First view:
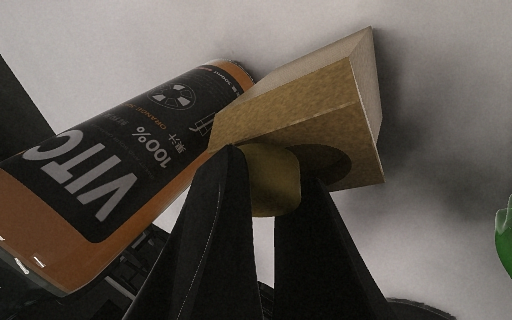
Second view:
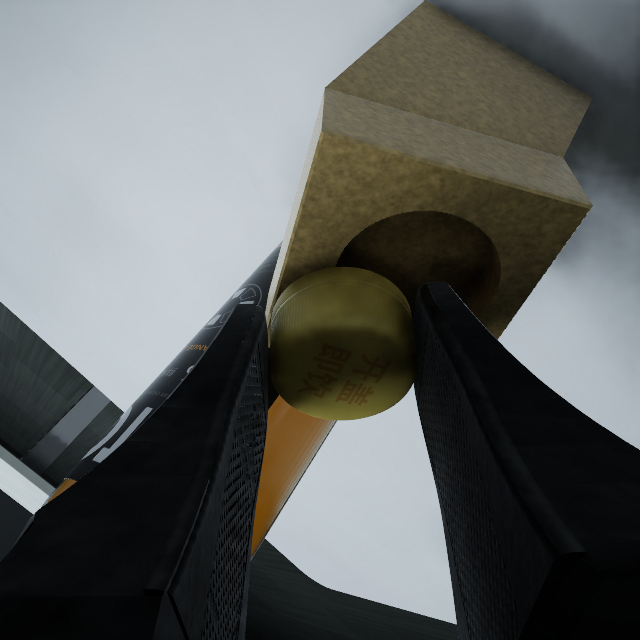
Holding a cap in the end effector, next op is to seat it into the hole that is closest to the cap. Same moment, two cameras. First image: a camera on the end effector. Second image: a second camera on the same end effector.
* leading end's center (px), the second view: [341, 322]
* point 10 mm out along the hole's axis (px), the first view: [307, 192]
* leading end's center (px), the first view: [259, 166]
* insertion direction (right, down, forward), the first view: [0.07, -0.84, 0.54]
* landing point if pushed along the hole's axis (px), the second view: [341, 319]
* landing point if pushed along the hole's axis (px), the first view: [259, 164]
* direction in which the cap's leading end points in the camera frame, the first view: [0.02, -0.84, 0.54]
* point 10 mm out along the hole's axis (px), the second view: [420, 314]
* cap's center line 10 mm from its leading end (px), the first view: [259, 189]
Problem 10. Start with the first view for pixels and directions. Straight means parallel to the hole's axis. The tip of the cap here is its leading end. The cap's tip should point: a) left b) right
b
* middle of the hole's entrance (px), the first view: [306, 169]
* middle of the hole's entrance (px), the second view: [415, 282]
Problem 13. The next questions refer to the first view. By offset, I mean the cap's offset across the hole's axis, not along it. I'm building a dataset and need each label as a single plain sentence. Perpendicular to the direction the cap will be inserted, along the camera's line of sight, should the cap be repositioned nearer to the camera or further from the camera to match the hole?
It should be repositioned further from the camera.
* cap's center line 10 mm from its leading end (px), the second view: [342, 354]
